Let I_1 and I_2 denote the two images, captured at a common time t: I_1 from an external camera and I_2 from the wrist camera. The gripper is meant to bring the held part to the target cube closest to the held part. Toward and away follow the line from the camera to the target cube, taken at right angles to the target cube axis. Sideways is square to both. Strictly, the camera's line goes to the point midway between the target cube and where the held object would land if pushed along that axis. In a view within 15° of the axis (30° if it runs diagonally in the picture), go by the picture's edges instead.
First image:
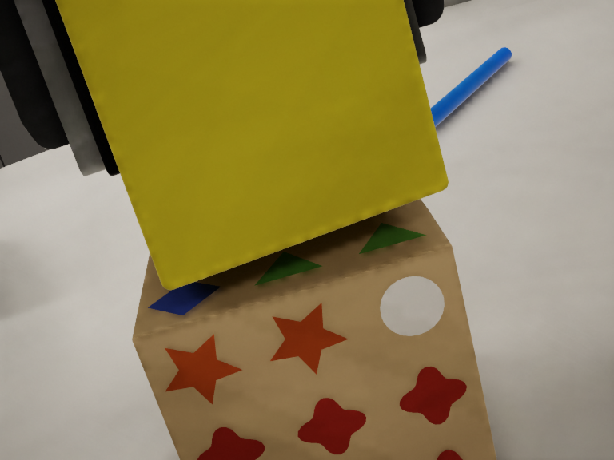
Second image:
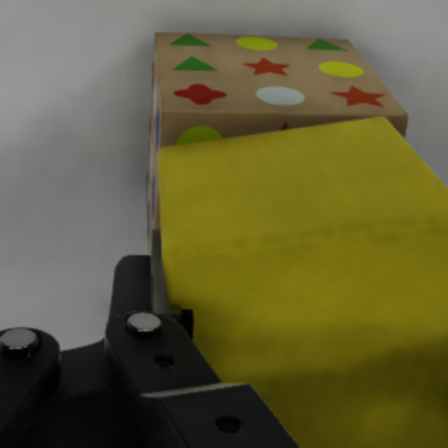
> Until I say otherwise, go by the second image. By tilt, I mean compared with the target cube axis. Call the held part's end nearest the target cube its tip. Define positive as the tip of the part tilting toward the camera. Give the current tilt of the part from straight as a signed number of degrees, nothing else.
-6

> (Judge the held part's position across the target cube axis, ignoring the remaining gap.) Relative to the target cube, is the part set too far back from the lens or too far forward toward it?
Too far back from the lens, 1.0 mm.

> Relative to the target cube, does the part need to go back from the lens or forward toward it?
Forward toward the lens, 1.0 mm.

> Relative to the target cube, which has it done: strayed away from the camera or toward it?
away

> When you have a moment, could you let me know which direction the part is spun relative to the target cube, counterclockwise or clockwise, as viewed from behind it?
Counterclockwise

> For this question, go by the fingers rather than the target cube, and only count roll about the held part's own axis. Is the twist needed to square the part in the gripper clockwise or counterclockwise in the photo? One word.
clockwise
